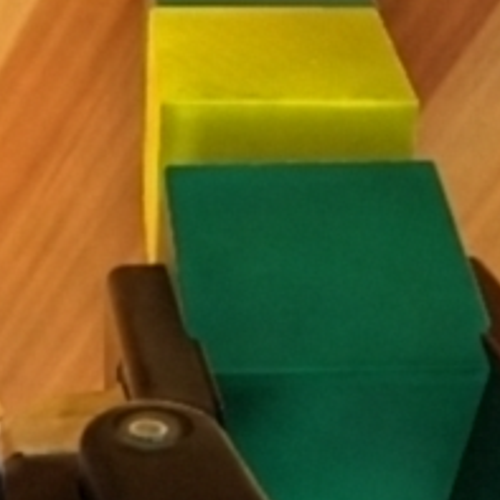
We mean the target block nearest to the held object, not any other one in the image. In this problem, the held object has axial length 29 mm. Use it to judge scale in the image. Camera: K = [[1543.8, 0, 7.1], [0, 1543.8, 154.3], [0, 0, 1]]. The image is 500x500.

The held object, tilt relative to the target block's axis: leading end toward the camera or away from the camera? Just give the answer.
toward
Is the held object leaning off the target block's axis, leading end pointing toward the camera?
yes
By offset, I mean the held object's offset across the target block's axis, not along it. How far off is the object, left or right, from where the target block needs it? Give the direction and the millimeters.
0.7 mm left
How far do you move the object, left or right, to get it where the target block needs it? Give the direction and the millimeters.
0.7 mm right
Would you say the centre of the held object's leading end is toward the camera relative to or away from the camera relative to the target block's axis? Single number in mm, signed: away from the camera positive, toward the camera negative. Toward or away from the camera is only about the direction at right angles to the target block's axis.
0.5
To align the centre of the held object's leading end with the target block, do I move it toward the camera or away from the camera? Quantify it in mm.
toward, 0.5 mm
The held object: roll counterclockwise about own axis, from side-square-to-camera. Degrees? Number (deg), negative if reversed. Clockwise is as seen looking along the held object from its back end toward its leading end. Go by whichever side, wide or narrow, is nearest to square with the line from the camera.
-15
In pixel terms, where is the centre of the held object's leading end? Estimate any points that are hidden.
(284, 254)
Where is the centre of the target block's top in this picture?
(281, 216)
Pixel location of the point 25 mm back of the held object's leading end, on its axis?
(322, 432)
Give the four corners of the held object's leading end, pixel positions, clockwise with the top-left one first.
(162, 161), (436, 156), (392, 337), (147, 342)
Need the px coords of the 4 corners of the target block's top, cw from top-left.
(159, 102), (422, 103), (396, 322), (152, 320)
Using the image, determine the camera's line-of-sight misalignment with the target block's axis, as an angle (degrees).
31°
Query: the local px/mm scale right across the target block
8.7
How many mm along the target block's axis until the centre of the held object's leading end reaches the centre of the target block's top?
7.5 mm
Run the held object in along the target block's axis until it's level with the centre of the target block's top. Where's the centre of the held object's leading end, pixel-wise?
(276, 221)
